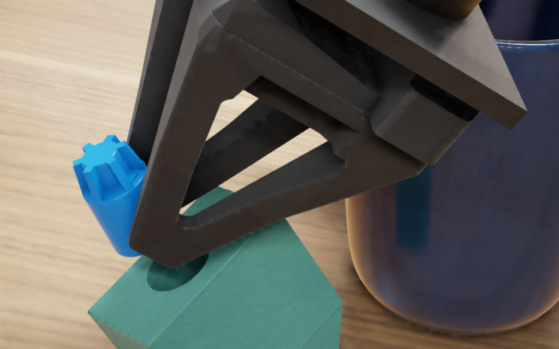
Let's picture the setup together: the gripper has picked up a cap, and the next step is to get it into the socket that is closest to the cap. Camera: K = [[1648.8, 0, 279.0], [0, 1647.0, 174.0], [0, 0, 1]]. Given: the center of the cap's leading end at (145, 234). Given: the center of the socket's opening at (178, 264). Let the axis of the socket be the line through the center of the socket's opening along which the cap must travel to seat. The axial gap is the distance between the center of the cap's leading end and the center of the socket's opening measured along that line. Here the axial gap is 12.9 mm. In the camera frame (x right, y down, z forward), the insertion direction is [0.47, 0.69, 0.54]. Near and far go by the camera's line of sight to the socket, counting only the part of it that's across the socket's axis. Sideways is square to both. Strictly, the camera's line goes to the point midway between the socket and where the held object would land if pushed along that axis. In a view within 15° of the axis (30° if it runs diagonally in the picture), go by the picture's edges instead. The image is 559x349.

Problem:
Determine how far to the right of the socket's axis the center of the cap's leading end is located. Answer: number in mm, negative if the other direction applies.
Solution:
-2.3
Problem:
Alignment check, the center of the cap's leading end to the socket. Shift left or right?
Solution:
Right
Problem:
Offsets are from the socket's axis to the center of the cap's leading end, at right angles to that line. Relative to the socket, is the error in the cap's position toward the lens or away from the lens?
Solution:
Away from the lens
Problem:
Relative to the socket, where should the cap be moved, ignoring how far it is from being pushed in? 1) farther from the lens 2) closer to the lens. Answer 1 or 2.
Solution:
2
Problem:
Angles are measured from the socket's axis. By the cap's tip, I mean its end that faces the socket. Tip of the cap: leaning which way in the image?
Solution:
Left
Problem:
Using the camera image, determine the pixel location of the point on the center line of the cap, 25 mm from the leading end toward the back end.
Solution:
(104, 164)
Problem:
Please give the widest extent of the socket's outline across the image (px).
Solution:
73 px
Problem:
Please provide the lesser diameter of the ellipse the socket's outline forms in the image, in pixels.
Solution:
40 px
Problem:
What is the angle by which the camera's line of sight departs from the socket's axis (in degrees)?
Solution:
57 degrees
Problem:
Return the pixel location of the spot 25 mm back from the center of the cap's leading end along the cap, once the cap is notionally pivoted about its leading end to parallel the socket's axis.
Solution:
(94, 169)
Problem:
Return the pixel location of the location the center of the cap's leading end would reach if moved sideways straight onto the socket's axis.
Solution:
(153, 231)
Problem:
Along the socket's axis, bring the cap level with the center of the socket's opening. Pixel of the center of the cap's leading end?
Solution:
(169, 266)
